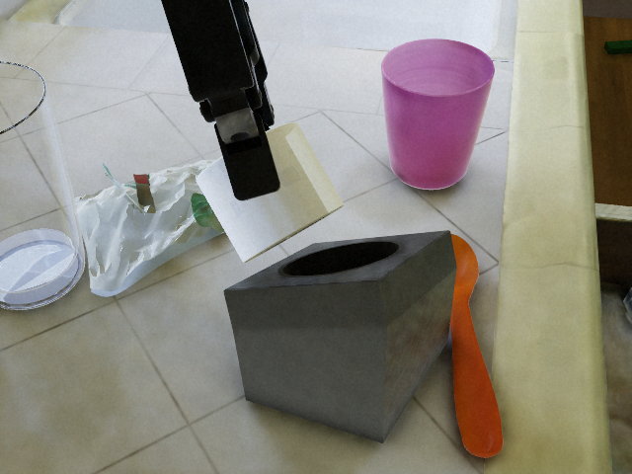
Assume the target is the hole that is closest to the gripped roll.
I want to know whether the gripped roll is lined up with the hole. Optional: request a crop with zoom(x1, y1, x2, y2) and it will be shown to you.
zoom(110, 80, 430, 400)
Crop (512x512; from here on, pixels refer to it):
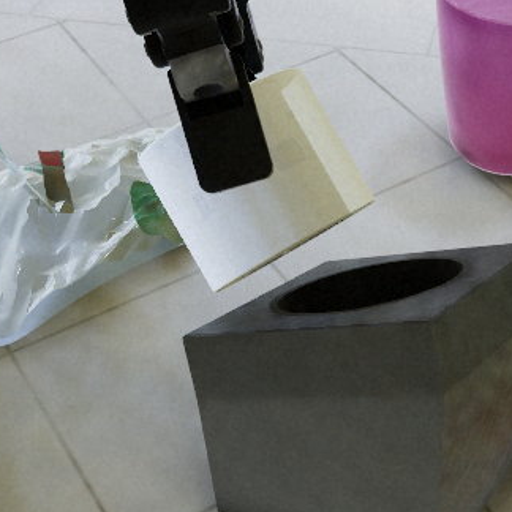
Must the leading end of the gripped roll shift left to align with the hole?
No
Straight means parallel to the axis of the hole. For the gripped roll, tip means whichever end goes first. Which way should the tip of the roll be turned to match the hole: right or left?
Left
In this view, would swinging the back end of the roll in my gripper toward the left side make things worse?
Yes
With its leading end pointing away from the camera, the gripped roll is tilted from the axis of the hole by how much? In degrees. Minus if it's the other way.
-10
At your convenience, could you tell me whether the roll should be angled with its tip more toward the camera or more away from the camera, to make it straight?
Away
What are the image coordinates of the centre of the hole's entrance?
[370, 284]
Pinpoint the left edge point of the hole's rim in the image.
[277, 304]
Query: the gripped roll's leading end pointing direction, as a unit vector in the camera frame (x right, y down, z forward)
[0.50, 0.87, 0.00]
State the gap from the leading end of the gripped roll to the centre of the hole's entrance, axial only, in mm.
16.6 mm
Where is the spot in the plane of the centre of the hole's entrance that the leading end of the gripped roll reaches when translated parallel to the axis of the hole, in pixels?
[306, 297]
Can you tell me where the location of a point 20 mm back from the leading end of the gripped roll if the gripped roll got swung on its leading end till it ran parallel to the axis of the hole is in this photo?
[281, 185]
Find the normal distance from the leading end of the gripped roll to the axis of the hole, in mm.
20.4 mm
